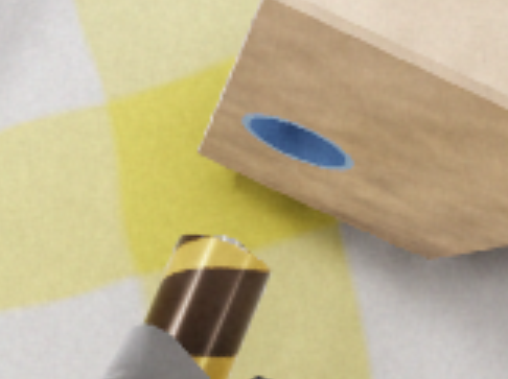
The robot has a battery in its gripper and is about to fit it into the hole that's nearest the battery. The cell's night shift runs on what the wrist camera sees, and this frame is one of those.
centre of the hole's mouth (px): (297, 143)
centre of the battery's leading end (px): (229, 243)
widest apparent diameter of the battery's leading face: 95 px
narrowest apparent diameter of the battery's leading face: 28 px
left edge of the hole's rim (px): (248, 122)
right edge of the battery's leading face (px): (274, 260)
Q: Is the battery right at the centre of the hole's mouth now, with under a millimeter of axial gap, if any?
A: no
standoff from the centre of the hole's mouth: 14.3 mm
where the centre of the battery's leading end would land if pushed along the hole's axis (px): (289, 115)
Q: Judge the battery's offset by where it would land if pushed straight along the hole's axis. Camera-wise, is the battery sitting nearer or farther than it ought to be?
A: nearer
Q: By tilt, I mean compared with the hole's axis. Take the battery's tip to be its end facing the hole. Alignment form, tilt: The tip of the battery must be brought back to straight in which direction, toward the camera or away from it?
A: The tip must be brought back 9° toward the camera.
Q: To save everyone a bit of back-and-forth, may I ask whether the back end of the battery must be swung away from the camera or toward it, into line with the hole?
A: Away
